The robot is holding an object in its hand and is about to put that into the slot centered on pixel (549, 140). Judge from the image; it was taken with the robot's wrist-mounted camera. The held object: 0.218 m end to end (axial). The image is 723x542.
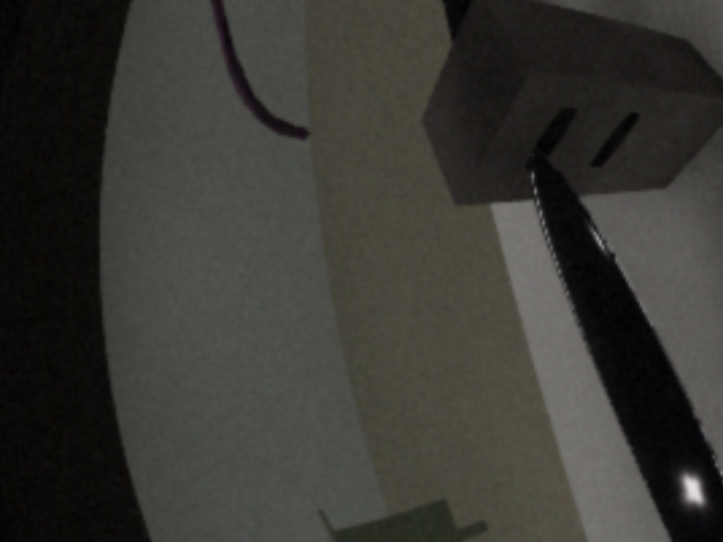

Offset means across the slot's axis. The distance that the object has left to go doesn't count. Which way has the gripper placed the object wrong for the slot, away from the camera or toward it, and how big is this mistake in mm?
Toward the camera, 6.9 mm.
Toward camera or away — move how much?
6.9 mm away from the camera.
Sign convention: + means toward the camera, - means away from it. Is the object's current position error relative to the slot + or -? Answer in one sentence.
The error is +.
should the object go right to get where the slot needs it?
yes
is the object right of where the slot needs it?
no
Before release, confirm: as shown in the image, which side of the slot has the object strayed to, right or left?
Left
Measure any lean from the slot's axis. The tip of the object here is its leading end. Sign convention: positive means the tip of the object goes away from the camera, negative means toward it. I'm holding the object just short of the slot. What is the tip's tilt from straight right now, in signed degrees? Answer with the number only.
4
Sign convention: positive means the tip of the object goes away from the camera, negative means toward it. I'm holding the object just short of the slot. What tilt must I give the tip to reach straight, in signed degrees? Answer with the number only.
-4
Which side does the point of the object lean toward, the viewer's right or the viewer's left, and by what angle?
The viewer's right, 3°
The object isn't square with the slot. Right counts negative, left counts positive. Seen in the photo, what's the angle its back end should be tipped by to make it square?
-3°
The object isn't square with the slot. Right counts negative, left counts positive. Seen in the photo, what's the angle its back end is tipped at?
3°
